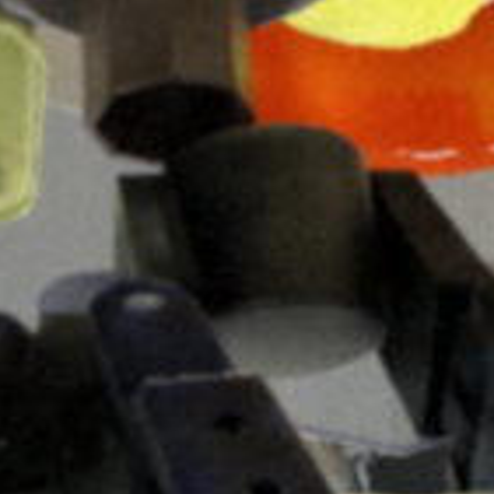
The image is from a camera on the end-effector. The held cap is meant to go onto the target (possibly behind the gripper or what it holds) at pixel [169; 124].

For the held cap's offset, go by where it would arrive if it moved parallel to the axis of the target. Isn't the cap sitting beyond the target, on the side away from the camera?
Yes
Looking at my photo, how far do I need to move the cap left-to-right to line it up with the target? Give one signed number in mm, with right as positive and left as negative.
-12.3 mm
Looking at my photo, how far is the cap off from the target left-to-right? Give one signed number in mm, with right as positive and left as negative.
+12.3 mm
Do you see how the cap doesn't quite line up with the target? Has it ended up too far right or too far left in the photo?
It's ended up too far right.
